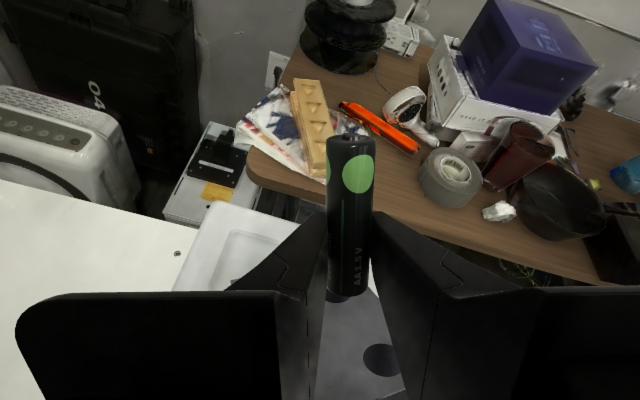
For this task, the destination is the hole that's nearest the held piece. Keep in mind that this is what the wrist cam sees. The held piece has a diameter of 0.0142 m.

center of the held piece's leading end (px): [346, 284]
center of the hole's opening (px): [383, 359]
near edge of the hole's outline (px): [384, 376]
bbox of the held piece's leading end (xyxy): [325, 272, 368, 298]
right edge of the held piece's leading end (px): [368, 286]
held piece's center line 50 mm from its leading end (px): [350, 136]
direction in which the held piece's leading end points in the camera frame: [0.01, 0.93, 0.37]
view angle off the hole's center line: 44 degrees
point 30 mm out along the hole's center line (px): [389, 290]
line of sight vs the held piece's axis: 54 degrees
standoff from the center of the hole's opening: 30 mm
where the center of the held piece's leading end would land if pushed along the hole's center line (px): [345, 353]
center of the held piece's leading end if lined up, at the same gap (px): [389, 289]
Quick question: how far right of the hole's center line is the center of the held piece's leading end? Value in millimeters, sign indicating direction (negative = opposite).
-14
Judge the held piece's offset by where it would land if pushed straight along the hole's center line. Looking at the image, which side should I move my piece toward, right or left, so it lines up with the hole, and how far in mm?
Right, 14 mm
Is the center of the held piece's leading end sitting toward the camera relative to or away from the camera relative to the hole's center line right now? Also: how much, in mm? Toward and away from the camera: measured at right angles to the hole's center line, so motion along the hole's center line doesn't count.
0 mm
